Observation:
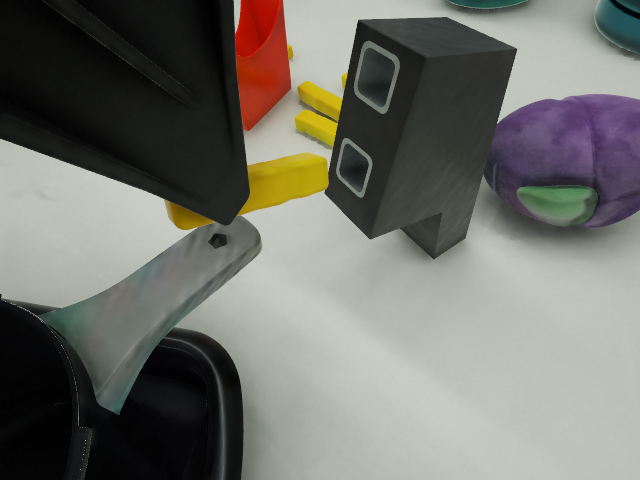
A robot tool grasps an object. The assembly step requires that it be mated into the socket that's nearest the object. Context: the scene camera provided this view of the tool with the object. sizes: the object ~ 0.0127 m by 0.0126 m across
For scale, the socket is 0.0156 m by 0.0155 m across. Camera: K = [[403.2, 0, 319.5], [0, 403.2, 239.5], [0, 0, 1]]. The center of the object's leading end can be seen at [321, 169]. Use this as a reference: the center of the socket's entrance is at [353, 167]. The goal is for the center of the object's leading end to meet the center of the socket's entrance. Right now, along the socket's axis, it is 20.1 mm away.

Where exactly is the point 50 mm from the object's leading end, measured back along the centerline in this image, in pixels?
[179, 205]
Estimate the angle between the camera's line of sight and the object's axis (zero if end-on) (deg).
58 degrees
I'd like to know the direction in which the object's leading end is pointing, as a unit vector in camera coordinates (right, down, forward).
[0.82, -0.29, 0.49]
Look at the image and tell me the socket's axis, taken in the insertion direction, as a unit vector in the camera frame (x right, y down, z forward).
[0.82, -0.29, 0.49]
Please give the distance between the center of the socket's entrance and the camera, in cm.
16.1 cm
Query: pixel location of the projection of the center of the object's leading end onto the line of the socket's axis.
[310, 179]
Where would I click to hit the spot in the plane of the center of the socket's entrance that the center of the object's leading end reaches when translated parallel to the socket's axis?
[365, 158]
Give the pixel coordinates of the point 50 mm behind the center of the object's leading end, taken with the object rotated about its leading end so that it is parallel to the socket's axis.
[179, 205]
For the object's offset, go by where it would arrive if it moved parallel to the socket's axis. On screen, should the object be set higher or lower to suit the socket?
lower
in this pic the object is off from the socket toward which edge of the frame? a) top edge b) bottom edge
a
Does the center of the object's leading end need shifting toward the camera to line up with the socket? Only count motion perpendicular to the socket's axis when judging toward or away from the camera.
no
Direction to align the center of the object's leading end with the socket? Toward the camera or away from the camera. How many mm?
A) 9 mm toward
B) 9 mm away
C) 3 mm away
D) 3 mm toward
B
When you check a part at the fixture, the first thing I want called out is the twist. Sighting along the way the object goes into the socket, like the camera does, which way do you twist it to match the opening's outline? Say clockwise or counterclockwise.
clockwise
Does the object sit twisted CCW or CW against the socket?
It sits twisted 21° CCW.
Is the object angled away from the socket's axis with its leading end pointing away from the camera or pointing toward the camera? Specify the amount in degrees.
0 degrees
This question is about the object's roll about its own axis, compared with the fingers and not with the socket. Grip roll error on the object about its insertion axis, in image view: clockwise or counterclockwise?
counterclockwise
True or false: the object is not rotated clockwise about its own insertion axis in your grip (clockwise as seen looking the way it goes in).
True
